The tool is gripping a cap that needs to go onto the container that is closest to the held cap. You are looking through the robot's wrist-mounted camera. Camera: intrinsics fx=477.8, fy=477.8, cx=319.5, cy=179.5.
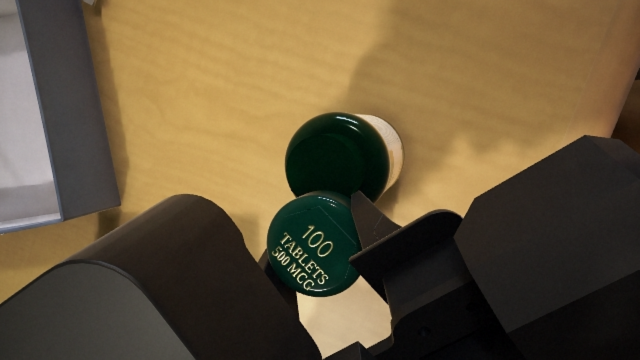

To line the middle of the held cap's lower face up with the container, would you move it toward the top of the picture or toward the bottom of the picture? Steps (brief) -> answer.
Leading end at (325, 237), container at (321, 171)
Gap along the axis ≈ 4.5 mm
Pushed straight on, it lands at (328, 234)
Its miss has a component of 62.7 px toward the bottom of the picture
Scale that way ≈ 2.34 px/mm
Offset = 62.7 / 2.34 = 26.8 mm
So: Up
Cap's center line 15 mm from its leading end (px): (316, 246)
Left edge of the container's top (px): (285, 170)
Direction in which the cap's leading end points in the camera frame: [0.24, -0.11, 0.96]
